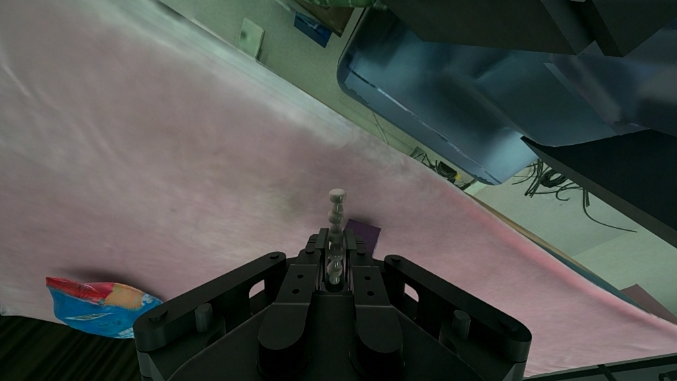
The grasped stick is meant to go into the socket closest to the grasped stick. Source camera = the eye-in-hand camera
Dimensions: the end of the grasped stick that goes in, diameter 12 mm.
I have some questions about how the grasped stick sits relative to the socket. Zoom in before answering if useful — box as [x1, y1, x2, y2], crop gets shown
[300, 230, 400, 330]
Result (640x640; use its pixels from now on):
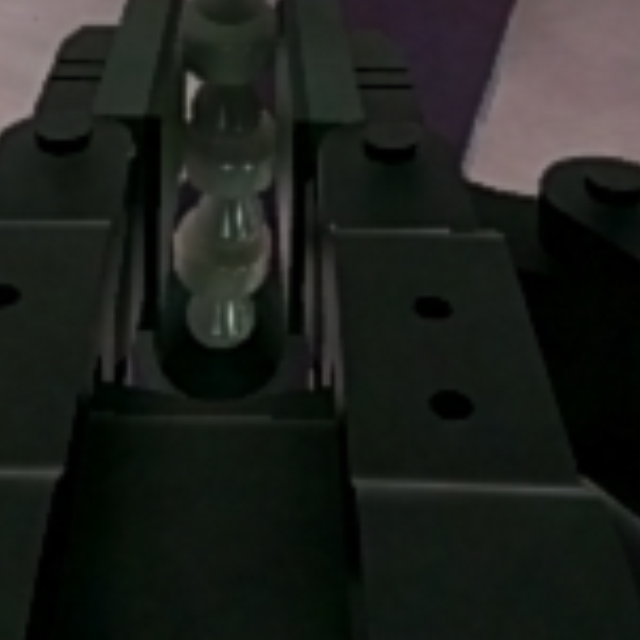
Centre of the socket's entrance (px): [218, 336]
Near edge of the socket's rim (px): [217, 404]
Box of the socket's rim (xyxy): [152, 273, 285, 404]
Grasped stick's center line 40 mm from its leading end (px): [225, 78]
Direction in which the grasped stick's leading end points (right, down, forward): [-0.02, 0.92, 0.40]
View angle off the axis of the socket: 27°
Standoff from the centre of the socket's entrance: 3.2 mm
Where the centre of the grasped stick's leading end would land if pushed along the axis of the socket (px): [220, 338]
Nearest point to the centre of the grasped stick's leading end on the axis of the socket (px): [219, 324]

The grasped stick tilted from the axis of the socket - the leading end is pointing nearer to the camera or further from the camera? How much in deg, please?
Nearer, 14°

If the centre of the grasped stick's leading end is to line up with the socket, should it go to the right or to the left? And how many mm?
Left, 0.2 mm

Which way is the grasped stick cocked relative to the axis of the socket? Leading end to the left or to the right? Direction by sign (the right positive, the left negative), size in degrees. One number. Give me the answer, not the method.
0
